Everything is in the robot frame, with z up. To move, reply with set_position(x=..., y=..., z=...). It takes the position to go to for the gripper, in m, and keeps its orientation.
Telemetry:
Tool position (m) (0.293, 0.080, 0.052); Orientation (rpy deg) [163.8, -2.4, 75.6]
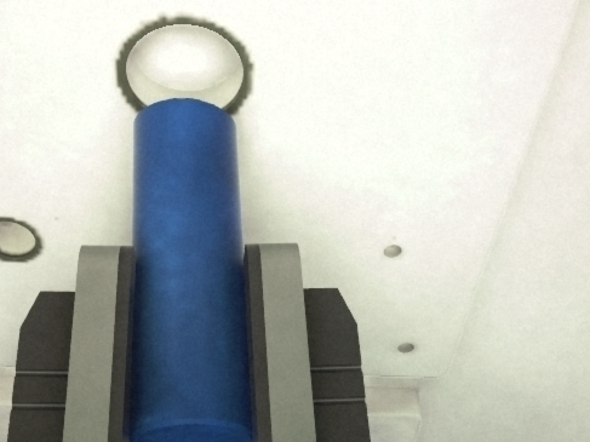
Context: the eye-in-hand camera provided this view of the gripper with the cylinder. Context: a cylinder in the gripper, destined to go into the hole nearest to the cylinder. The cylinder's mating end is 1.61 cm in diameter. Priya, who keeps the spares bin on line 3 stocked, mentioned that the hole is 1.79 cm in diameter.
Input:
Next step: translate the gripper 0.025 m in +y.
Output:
set_position(x=0.293, y=0.105, z=0.052)
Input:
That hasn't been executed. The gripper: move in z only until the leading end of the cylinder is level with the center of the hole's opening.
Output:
set_position(x=0.293, y=0.080, z=0.047)
